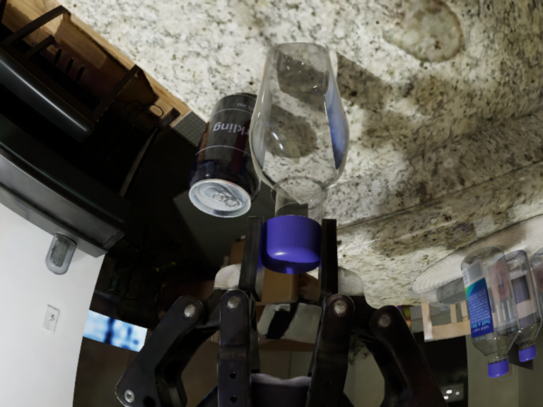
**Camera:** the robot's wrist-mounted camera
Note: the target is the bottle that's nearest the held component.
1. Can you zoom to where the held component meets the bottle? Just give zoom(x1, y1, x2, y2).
zoom(240, 180, 340, 280)
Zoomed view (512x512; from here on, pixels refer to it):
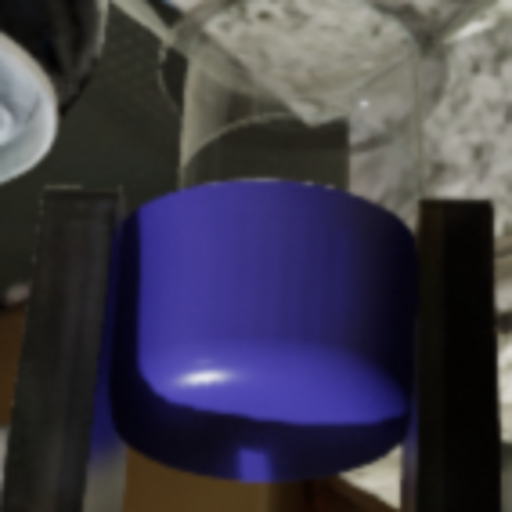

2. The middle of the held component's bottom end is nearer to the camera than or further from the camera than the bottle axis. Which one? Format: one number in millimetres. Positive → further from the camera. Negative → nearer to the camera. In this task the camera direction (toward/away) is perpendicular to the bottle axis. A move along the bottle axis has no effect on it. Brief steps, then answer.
Leading end at [265, 255], bottle at [302, 190]
Gap along the axis ≈ 6.6 mm
Pushed straight on, it lands at [267, 199]
Its miss has a component of 9.7 px further from the camera
Scale that way ≈ 5.04 px/mm
Offset = 9.7 / 5.04 = 1.9 mm
Answer: 1.9
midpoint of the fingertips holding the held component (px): [270, 239]
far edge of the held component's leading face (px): [264, 320]
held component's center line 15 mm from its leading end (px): [261, 394]
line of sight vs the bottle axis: 59 deg
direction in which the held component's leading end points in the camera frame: [0.06, -0.84, 0.55]
